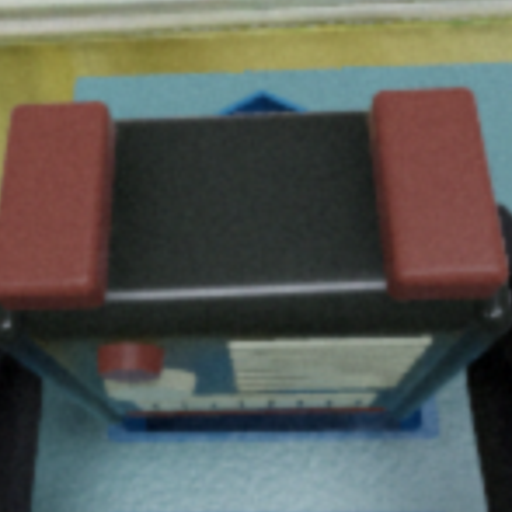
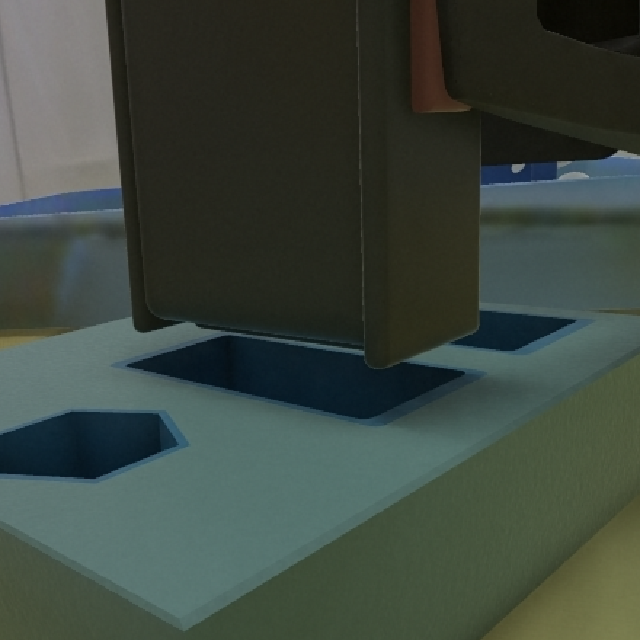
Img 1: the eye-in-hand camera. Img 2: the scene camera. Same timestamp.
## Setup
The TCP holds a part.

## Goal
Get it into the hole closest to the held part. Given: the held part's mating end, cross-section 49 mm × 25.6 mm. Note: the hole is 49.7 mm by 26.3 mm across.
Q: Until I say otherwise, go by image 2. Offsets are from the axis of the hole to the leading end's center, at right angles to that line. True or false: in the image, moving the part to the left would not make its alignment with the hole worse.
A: True

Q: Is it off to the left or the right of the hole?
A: right

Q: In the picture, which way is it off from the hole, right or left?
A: right

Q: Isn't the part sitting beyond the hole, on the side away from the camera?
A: No

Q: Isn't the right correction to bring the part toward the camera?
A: No
